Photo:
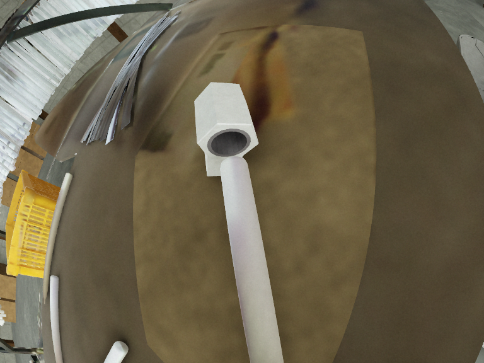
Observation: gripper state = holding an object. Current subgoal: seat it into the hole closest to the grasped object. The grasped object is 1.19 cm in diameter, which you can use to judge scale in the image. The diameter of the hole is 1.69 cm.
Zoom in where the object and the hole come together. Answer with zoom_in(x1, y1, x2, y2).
zoom_in(120, 120, 300, 300)
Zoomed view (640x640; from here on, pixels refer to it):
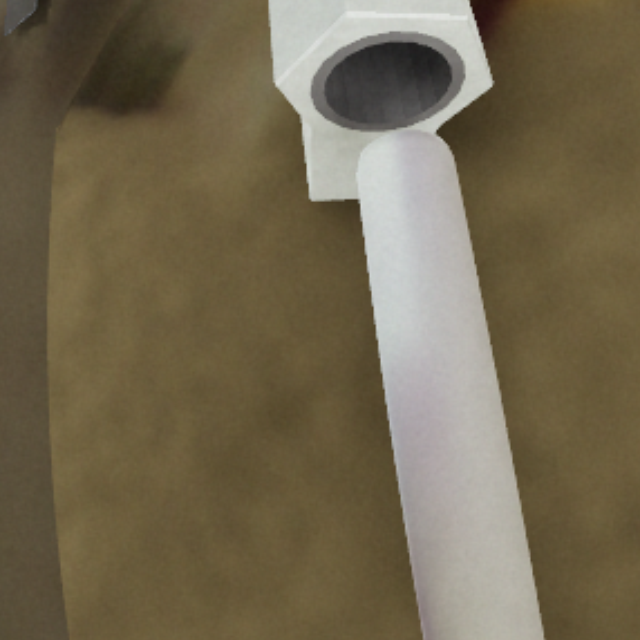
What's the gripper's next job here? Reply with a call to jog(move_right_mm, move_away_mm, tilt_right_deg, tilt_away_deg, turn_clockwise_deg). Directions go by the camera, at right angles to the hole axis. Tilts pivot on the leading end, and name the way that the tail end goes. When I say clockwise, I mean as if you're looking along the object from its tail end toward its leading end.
jog(-0.2, 0.6, 2, 2, 0)
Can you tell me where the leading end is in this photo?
[403, 152]
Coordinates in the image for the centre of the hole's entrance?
[388, 85]
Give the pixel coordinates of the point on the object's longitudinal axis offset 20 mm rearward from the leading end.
[427, 302]
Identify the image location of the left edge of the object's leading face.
[356, 160]
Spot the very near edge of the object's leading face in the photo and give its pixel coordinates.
[397, 124]
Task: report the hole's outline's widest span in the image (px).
129
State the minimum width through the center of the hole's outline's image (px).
80
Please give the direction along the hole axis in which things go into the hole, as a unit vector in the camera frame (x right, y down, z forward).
[-0.18, -0.87, 0.46]
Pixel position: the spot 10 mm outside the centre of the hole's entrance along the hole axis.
[400, 148]
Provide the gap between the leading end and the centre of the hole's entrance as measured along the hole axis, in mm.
11
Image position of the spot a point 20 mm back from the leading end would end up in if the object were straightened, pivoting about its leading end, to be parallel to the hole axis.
[433, 304]
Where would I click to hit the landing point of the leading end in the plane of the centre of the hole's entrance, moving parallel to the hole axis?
[389, 82]
